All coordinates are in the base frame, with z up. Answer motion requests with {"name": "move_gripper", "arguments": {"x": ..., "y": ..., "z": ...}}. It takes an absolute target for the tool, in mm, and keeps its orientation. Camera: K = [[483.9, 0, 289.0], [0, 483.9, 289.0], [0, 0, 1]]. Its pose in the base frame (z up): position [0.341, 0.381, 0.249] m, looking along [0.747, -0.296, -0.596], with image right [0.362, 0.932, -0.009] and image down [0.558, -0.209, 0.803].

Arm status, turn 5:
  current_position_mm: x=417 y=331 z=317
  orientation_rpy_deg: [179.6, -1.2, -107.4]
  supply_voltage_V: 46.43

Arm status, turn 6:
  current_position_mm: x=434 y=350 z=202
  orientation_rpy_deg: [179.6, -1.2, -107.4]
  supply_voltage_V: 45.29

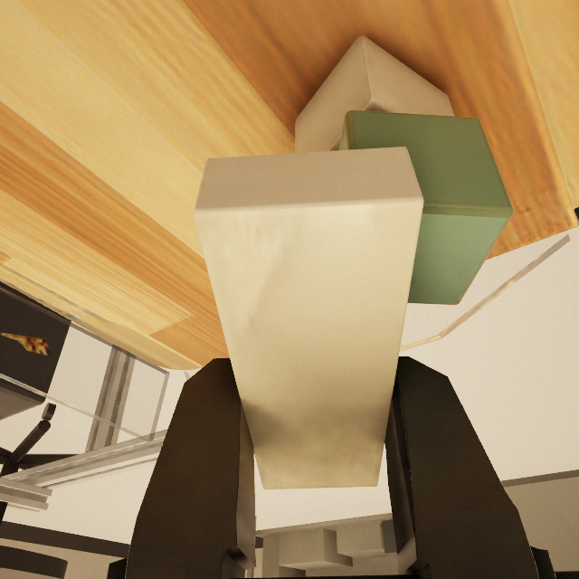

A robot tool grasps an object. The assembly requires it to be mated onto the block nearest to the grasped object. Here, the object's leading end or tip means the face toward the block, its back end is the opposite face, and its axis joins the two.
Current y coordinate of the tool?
350
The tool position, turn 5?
x=417 y=331 z=317
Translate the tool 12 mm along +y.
{"name": "move_gripper", "arguments": {"x": 434, "y": 362, "z": 202}}
